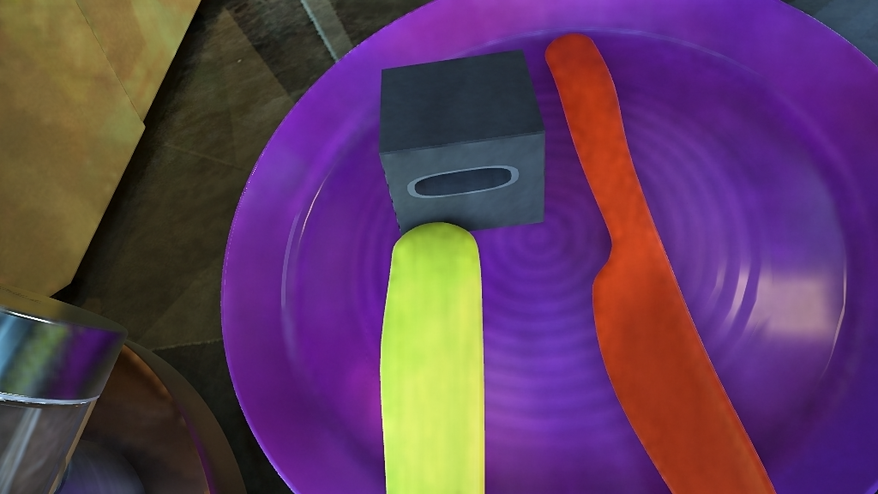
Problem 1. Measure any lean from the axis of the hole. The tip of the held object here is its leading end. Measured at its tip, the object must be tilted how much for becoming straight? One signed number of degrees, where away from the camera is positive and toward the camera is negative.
-5.3°
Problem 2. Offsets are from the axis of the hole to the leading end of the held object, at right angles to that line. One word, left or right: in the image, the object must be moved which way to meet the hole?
right
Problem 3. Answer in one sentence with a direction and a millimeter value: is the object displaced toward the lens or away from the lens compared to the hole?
It is displaced 12 mm away from the lens.
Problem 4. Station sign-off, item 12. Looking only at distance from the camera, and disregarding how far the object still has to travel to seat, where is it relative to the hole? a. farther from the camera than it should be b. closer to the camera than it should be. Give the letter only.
a
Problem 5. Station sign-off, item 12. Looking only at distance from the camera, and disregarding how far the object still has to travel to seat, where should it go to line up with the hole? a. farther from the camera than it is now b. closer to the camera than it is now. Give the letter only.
b
